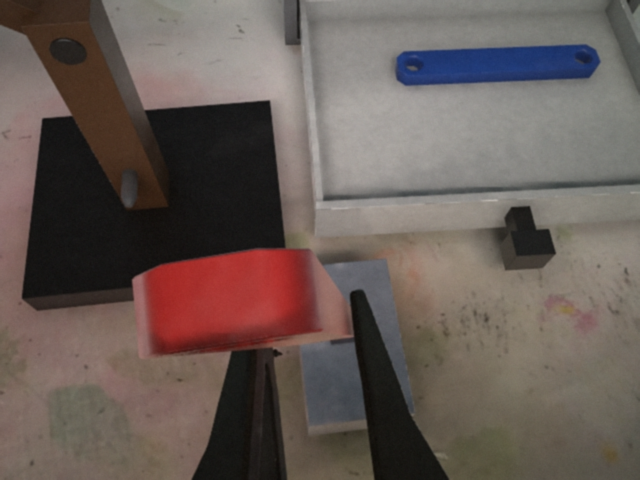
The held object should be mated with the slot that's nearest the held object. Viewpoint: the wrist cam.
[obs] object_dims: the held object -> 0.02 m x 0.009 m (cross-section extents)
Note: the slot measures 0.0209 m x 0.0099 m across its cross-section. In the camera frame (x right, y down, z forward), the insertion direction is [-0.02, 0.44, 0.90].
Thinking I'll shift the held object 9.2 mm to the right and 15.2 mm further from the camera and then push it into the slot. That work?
No. Tilt the held object's rear end 3° to the right and 17° further from the camera, pivoting on its bottom. Then make that move, and push it straight in.
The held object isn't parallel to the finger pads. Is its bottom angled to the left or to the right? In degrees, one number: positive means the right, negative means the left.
0
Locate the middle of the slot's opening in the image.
(351, 331)
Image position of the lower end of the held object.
(329, 328)
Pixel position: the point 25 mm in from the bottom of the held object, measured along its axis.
(324, 326)
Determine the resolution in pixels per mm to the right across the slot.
2.2
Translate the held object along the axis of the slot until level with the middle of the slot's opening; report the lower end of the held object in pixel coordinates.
(325, 359)
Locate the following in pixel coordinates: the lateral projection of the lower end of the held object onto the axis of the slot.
(361, 295)
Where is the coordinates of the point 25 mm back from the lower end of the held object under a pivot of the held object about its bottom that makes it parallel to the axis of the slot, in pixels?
(332, 305)
